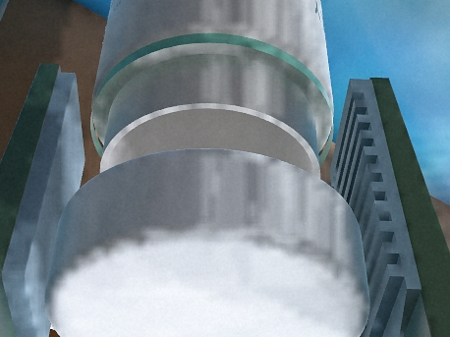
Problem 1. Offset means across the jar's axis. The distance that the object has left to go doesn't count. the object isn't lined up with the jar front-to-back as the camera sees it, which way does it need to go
back, away from the camera
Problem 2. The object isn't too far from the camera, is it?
No, it isn't.
